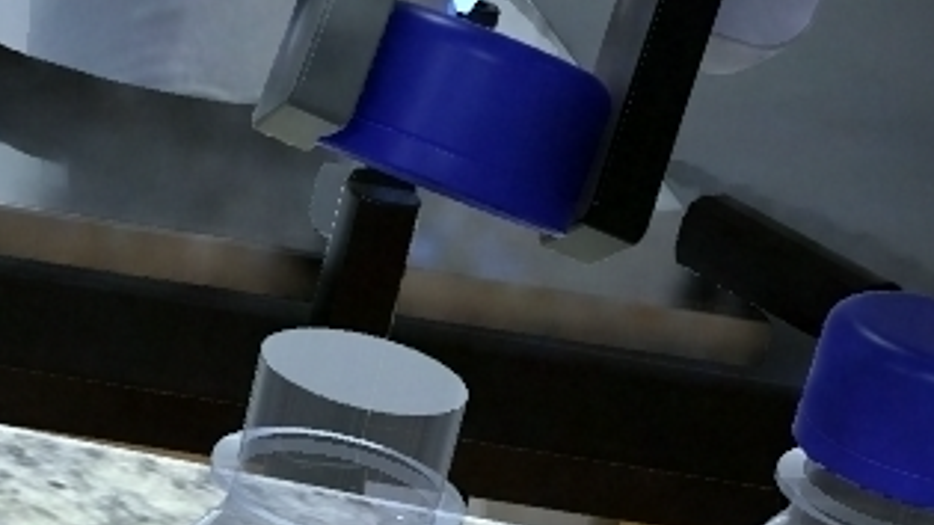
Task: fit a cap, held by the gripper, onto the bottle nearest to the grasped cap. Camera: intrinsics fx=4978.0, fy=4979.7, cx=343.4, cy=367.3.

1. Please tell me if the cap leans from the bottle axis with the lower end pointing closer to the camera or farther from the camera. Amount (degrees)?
19 deg closer
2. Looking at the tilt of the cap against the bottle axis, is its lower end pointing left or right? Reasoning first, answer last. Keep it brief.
Lower end at (437, 189)
10 mm back along its center line: (469, 107)
If it were straight, that would be at (458, 107)
The difference has a component of 10.9 px right
At about 8.82 px/mm, that's 10.9 / 8.82 = 1.2 mm
Its top leans asin(1.2 / 10) = 7° that way, so its lower end points left
=> left
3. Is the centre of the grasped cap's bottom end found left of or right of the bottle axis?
right
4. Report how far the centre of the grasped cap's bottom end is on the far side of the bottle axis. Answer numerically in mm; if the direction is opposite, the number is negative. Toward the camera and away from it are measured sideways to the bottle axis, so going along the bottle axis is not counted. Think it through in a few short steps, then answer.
Lower end at (437, 189), bottle at (364, 370)
Gap along the axis ≈ 26.4 mm
Pushed straight on, it lands at (383, 401)
Its miss has a component of 25.4 px closer to the camera
Scale that way ≈ 2.91 px/mm
Offset = 25.4 / 2.91 = 8.7 mm
=> -8.7
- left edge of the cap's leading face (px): (310, 140)
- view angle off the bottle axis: 70 deg
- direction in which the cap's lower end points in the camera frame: [-0.36, 0.93, 0.01]
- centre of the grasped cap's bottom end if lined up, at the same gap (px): (417, 161)
